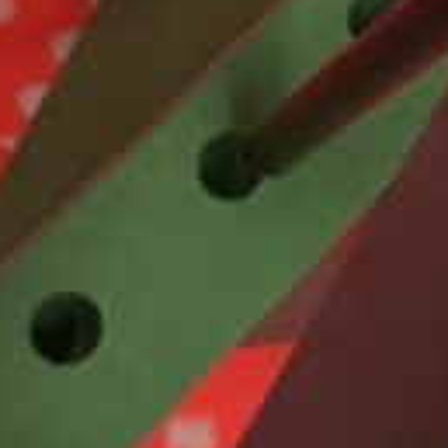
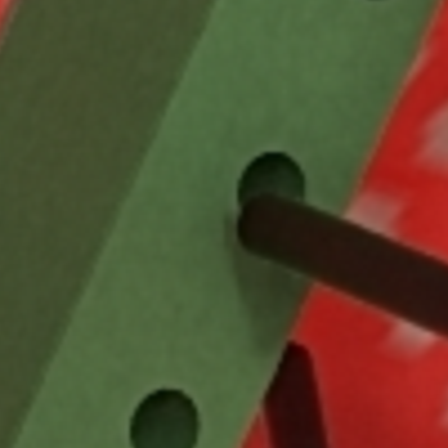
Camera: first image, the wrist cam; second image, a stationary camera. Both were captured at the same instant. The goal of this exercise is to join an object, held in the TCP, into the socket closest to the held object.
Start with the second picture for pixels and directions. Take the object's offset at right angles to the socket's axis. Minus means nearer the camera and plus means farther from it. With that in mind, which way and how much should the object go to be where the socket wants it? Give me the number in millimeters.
+1.9 mm
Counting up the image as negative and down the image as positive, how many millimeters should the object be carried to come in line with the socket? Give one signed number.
-2.5 mm
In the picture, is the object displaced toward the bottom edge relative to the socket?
Yes
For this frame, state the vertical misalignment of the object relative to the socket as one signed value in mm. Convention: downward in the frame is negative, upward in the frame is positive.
-2.5 mm
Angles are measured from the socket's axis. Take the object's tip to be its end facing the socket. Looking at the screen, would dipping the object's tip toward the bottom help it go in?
Yes
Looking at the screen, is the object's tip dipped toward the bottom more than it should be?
No
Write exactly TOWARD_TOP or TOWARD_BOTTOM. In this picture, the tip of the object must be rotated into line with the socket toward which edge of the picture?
TOWARD_BOTTOM
